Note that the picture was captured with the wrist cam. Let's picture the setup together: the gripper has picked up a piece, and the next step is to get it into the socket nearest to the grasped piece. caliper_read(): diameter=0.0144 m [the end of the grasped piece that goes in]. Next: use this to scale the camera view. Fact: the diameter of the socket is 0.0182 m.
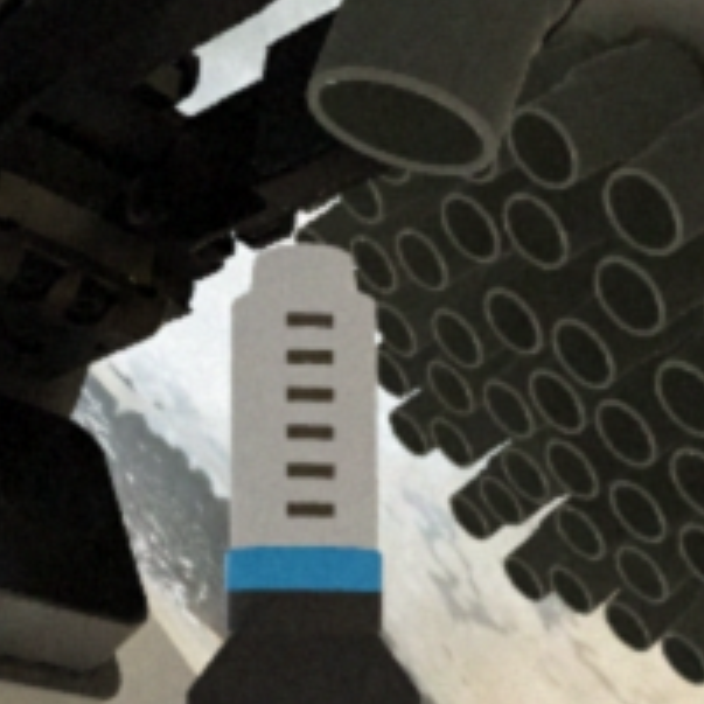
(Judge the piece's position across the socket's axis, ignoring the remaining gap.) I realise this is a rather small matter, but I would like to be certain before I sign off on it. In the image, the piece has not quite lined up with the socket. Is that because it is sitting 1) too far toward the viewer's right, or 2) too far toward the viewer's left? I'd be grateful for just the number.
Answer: 2

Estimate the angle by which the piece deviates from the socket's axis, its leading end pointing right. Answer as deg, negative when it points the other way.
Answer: -19

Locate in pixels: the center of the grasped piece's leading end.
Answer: (303, 259)

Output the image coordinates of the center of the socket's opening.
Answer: (399, 128)

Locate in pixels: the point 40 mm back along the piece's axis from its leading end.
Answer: (303, 651)

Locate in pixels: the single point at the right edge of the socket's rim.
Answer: (481, 160)

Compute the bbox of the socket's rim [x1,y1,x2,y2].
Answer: [315, 79, 483, 171]

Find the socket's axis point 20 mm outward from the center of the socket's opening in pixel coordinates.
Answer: (339, 290)

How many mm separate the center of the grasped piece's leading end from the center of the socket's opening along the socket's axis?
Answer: 18.1 mm

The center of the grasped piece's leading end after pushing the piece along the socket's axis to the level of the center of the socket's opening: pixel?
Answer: (358, 114)

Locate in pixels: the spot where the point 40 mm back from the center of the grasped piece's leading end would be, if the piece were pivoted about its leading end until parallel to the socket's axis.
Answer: (170, 627)

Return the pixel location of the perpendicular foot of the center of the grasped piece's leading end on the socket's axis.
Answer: (345, 273)
